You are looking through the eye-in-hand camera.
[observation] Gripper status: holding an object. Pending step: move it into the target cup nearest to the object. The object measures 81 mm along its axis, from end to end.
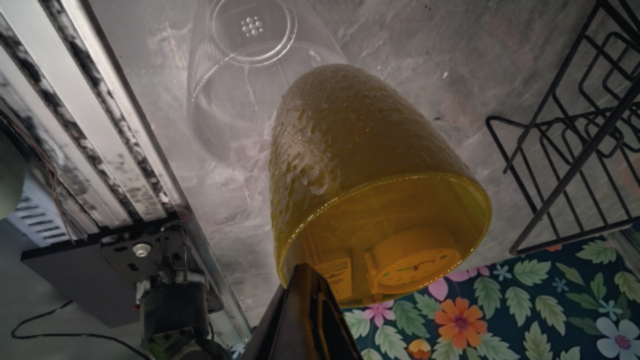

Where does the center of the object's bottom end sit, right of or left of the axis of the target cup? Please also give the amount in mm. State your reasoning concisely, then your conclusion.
Leading end at x=329, y=109, target cup at x=278, y=118
Gap along the axis ≈ 6.9 mm
Pushed straight in, it lands at x=326, y=99
Its miss has a component of 51.2 px right
Scale that way ≈ 2.09 px/mm
Offset = 51.2 / 2.09 = 24.5 mm
Final answer: right, 24.5 mm
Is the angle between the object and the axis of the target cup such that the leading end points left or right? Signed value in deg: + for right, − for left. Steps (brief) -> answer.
Leading end at x=329, y=109
50 mm back along its center line: x=360, y=185
If it were straight, that would be at x=363, y=193
The difference has a component of 1.5 px left
At about 2.59 px/mm, that's 1.5 / 2.59 = 0.6 mm
Its back end leans asin(0.6 / 50) = 1° that way, so its leading end points right
Final answer: +1
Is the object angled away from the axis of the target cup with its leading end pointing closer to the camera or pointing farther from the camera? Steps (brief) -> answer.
Leading end at x=329, y=109
50 mm back along its center line: x=360, y=185
If it were straight, that would be at x=363, y=193
The difference has a component of 8.0 px closer to the camera
At about 1.42 px/mm, that's 8.0 / 1.42 = 5.6 mm
Its back end leans asin(5.6 / 50) = 6° that way, so its leading end points farther from the camera
Final answer: farther
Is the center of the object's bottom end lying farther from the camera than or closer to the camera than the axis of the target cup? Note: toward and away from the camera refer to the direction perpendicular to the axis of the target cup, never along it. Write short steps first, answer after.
Leading end at x=329, y=109, target cup at x=278, y=118
Gap along the axis ≈ 6.9 mm
Pushed straight in, it lands at x=326, y=99
Its miss has a component of 2.1 px closer to the camera
Scale that way ≈ 1.54 px/mm
Offset = 2.1 / 1.54 = 1.4 mm
Final answer: closer
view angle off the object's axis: 38 deg
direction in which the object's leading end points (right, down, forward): [-0.22, -0.70, 0.68]
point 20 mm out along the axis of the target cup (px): x=286, y=148
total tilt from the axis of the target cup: 7 deg
